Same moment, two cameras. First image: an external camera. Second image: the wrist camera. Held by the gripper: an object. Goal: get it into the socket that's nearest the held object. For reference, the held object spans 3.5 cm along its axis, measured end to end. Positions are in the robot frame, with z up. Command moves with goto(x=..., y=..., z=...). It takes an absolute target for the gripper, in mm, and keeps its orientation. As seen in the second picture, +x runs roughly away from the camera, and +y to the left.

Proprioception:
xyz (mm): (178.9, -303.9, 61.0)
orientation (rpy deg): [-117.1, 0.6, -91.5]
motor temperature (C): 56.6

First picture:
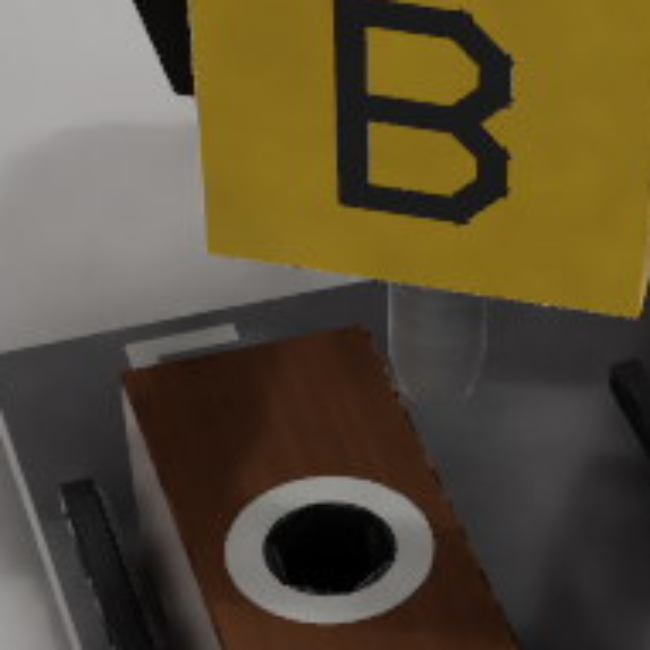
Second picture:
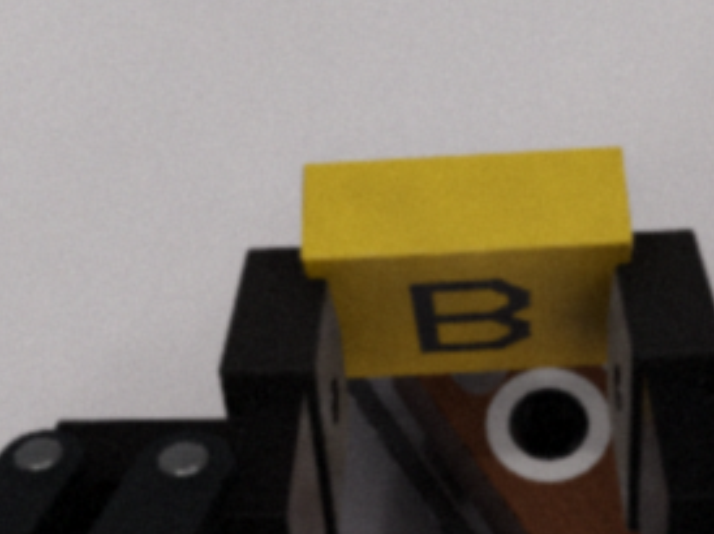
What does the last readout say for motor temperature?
56.6 C

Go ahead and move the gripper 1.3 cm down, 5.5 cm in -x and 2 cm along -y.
goto(x=123.9, y=-323.9, z=48.0)
